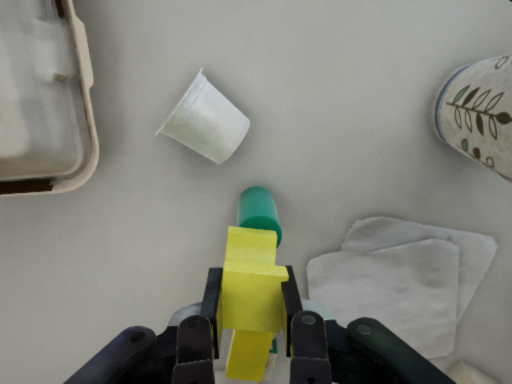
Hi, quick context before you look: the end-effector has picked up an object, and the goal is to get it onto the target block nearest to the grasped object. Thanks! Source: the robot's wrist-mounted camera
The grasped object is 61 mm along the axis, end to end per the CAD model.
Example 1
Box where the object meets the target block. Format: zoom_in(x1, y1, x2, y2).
zoom_in(170, 160, 360, 350)
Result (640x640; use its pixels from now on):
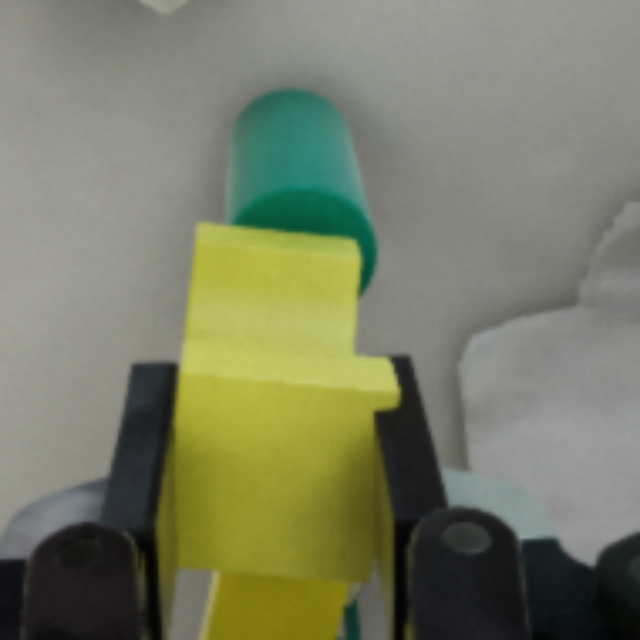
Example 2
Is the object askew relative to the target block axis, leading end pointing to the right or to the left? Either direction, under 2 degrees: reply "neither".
neither
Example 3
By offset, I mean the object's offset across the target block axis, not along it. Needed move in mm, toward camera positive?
8.2 mm
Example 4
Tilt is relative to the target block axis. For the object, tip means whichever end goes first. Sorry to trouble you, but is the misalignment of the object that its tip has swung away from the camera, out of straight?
Yes
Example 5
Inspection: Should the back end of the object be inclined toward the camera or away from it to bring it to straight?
The back end should be inclined 5° away from the camera.
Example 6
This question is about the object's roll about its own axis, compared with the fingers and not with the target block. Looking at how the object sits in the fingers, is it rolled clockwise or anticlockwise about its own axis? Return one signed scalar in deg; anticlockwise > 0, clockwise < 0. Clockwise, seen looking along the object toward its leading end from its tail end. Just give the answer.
-8
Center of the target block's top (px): (300, 258)
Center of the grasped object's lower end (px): (267, 305)
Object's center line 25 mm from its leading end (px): (271, 364)
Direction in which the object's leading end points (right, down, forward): [-0.04, -0.22, 0.97]
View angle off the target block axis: 26 degrees
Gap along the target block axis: 2.0 mm
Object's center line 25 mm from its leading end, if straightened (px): (269, 377)
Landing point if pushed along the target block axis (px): (267, 299)
